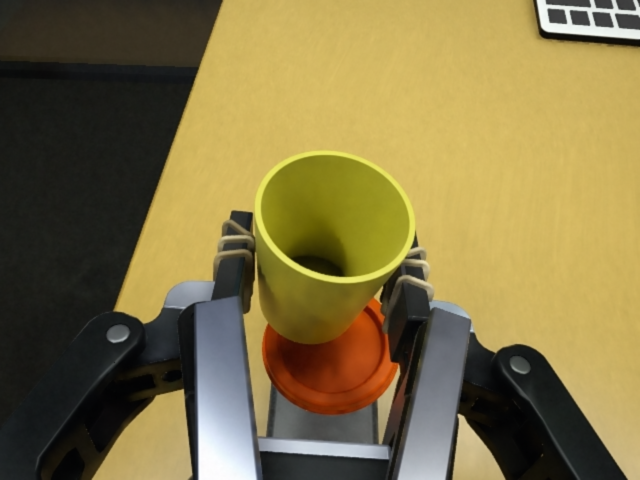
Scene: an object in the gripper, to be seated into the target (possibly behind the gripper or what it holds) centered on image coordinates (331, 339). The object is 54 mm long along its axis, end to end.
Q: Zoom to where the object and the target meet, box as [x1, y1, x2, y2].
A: [160, 90, 490, 420]
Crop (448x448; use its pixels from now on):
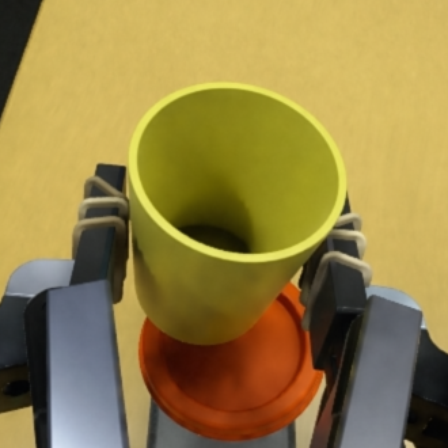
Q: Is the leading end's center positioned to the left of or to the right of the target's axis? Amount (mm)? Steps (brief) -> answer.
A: Leading end at [201, 282], target at [232, 338]
Gap along the axis ≈ 11.1 mm
Pushed straight in, it lands at [202, 301]
Its miss has a component of 30.0 px to the left
Scale that way ≈ 3.6 px/mm
Offset = 30.0 / 3.6 = 8.3 mm
Answer: 8.3 mm left
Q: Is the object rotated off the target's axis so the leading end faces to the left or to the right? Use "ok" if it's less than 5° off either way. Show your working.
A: Leading end at [201, 282]
50 mm back along its center line: [236, 174]
If it were straight, that would be at [196, 164]
The difference has a component of 40.3 px to the right
At about 4.81 px/mm, that's 40.3 / 4.81 = 8.4 mm
Its tail end leans asin(8.4 / 50) = 10° that way, so its leading end points to the left
Answer: left
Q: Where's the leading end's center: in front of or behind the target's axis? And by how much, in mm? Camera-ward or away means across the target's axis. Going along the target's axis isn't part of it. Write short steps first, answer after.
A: Leading end at [201, 282], target at [232, 338]
Gap along the axis ≈ 11.1 mm
Pushed straight in, it lands at [202, 301]
Its miss has a component of 37.1 px away from the viewer
Scale that way ≈ 3.28 px/mm
Offset = 37.1 / 3.28 = 11.3 mm
Answer: 11.3 mm behind
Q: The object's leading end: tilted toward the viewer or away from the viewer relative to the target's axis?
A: away
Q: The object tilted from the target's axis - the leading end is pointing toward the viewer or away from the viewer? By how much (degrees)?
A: 3° away
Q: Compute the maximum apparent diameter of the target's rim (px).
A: 144
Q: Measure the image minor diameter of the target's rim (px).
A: 132
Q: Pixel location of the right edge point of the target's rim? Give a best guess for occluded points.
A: [305, 337]
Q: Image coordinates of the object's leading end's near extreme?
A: [200, 346]
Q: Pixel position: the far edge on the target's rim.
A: [231, 275]
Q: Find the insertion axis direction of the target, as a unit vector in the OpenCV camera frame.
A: [0.00, 0.59, 0.81]
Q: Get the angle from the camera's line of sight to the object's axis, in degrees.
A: 28
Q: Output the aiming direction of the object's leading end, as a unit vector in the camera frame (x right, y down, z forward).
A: [-0.16, 0.55, 0.82]
